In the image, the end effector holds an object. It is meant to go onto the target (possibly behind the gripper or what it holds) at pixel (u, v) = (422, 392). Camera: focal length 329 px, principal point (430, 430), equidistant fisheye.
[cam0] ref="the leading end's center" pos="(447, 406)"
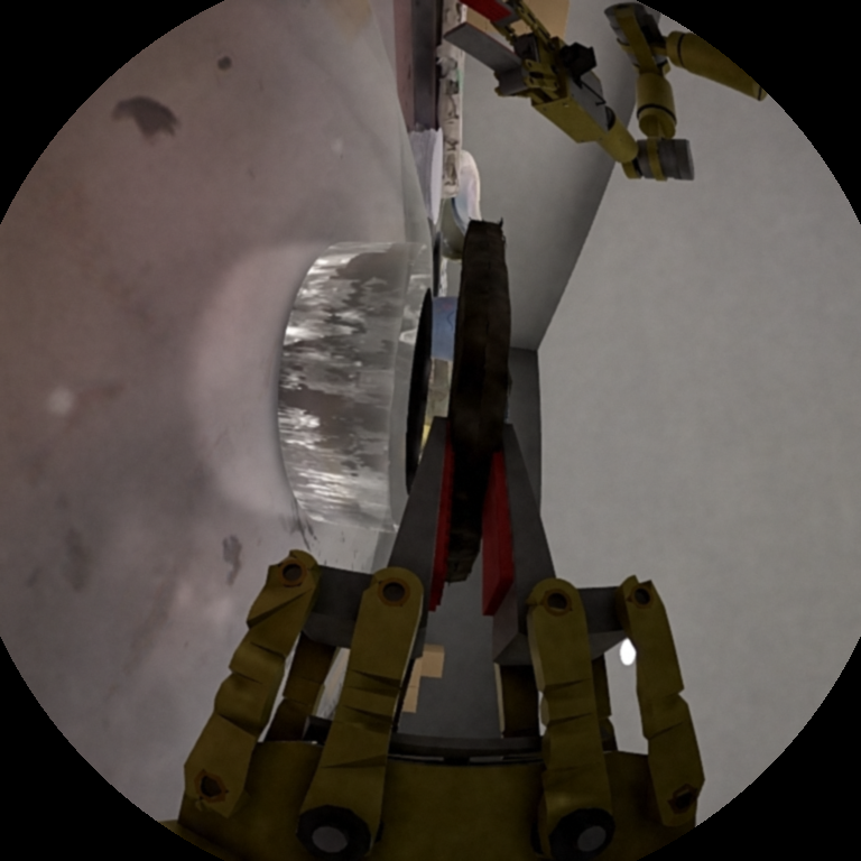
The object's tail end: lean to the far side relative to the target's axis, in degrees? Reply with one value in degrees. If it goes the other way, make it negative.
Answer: 0
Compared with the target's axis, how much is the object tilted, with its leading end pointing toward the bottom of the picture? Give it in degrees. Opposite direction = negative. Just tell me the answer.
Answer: 0
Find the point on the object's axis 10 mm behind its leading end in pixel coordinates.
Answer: (464, 407)
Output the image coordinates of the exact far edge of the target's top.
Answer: (428, 393)
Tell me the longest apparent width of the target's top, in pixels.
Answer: 209 px
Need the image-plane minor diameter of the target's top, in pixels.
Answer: 18 px
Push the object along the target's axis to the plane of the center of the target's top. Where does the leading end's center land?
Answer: (418, 403)
